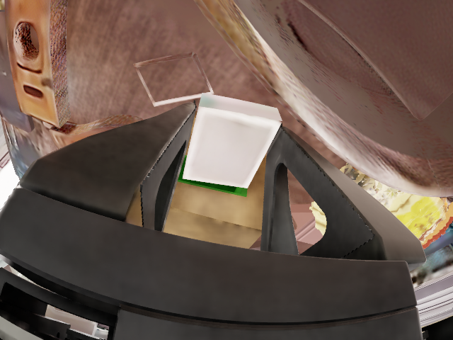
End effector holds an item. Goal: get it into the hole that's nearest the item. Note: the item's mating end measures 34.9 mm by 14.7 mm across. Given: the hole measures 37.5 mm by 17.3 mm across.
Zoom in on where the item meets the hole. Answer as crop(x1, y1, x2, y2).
crop(110, 70, 280, 240)
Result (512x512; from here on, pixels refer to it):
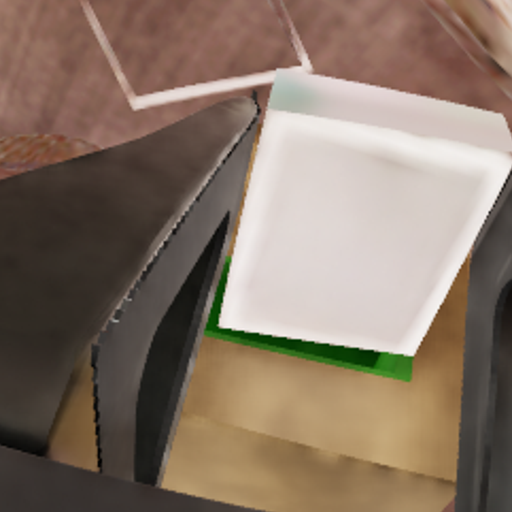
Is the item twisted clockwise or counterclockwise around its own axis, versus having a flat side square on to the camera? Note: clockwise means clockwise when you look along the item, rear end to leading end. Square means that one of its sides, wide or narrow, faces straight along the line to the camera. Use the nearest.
Counterclockwise
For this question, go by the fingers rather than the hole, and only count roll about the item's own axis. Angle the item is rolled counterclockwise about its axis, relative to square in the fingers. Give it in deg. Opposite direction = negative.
1
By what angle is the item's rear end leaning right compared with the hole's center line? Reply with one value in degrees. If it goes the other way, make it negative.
0
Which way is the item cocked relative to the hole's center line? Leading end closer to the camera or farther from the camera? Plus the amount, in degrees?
Closer, 4 degrees
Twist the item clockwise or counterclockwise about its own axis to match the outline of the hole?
Clockwise
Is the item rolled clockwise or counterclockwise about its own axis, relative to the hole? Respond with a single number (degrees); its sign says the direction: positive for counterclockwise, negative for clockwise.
6
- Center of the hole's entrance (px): [299, 318]
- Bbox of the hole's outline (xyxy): [189, 260, 401, 369]
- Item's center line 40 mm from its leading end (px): [387, 128]
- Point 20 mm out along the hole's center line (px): [324, 240]
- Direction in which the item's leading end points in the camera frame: [-0.27, 0.68, 0.68]
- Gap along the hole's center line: 2.0 mm
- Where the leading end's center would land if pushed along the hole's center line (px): [316, 324]
